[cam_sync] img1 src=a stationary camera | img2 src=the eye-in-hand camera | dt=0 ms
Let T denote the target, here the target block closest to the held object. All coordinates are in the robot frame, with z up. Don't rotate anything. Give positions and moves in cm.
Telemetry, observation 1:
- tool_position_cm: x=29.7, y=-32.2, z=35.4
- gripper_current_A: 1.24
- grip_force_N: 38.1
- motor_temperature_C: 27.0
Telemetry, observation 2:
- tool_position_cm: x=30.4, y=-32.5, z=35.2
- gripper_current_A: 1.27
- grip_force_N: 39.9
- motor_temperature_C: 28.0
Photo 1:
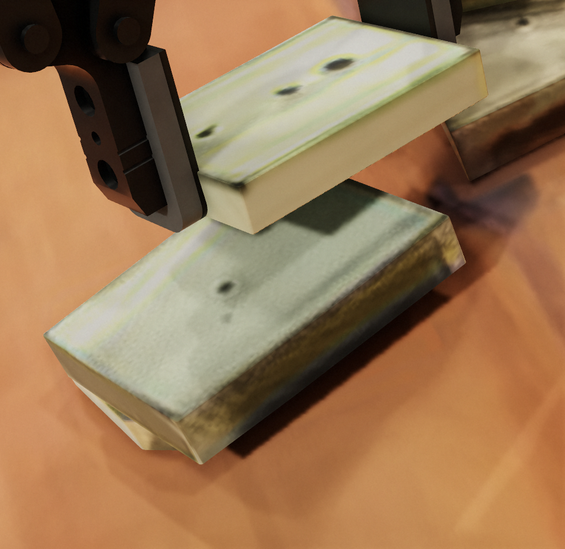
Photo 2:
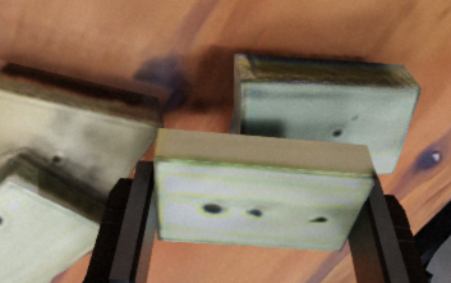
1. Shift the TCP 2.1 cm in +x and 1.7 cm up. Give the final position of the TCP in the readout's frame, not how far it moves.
x=32.5, y=-32.5, z=36.9

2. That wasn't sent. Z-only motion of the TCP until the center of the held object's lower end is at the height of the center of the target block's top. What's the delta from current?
x=0.0, y=0.0, z=-1.1

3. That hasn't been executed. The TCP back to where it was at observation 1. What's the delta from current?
x=-0.7, y=0.3, z=0.2
